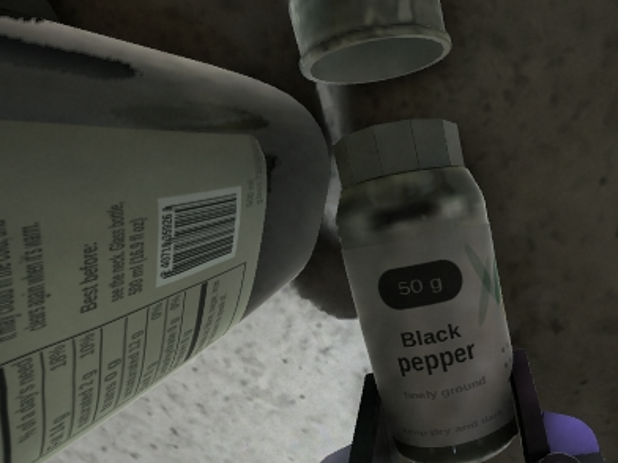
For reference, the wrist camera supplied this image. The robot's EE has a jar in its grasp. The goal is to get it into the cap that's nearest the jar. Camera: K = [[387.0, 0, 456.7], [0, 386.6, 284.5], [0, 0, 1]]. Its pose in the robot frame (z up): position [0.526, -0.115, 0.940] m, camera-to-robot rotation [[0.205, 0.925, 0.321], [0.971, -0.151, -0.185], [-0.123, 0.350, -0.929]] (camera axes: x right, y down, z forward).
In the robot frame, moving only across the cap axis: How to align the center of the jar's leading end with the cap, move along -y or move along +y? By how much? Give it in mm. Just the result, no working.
-y, 0.6 mm

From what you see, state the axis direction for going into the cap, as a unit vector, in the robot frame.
[-1.00, 0.00, -0.05]

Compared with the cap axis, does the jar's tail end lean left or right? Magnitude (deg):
Left, 1°

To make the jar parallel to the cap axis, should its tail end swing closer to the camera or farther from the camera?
Farther

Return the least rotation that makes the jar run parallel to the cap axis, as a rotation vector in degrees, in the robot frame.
[0, 7, -1]

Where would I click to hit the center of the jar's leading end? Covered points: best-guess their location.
(396,139)

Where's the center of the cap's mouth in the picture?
(378,61)

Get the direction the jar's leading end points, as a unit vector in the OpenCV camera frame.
[-0.19, -0.97, -0.15]

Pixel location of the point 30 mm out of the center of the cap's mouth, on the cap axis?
(403,169)

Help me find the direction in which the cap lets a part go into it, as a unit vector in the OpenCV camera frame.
[-0.20, -0.94, -0.27]

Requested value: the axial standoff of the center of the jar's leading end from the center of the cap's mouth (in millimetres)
21.5 mm

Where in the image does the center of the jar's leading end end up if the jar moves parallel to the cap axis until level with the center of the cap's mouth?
(377,59)

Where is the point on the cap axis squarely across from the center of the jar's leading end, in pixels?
(396,140)
